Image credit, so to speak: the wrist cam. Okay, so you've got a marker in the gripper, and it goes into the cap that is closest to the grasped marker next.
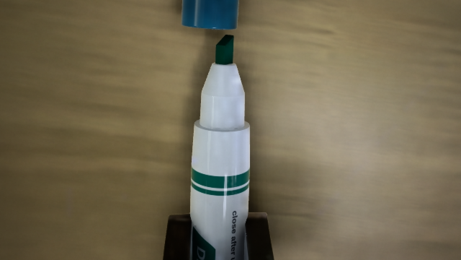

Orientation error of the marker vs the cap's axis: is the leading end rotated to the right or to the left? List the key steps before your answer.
Leading end at [226, 35]
50 mm back along its center line: [220, 204]
If it were straight, that would be at [215, 204]
The difference has a component of 5.2 px to the right
At about 3.31 px/mm, that's 5.2 / 3.31 = 1.6 mm
Its tail end leans asin(1.6 / 50) = 2° that way, so its leading end points to the left
So: Left

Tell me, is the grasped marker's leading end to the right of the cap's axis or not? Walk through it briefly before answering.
Leading end at [226, 35], cap at [209, 27]
Gap along the axis ≈ 1.8 mm
Pushed straight in, it lands at [227, 28]
Its miss has a component of 18.1 px to the right
Scale that way ≈ 3.77 px/mm
Offset = 18.1 / 3.77 = 4.8 mm
So: Yes
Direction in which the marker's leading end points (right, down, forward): [0.04, -0.96, -0.28]
